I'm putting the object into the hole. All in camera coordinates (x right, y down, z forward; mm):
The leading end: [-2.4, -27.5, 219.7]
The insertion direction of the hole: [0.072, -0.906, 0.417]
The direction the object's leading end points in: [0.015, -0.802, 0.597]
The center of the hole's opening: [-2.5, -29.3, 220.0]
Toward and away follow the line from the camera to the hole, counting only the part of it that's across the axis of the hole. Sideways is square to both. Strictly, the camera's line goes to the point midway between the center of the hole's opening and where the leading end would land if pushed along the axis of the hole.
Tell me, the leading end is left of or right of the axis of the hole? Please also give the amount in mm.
0 mm
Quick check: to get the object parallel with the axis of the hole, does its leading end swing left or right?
right
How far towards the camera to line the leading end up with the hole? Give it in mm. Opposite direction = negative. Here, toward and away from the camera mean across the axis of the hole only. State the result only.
0
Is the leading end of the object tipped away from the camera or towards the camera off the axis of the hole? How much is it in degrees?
12° away
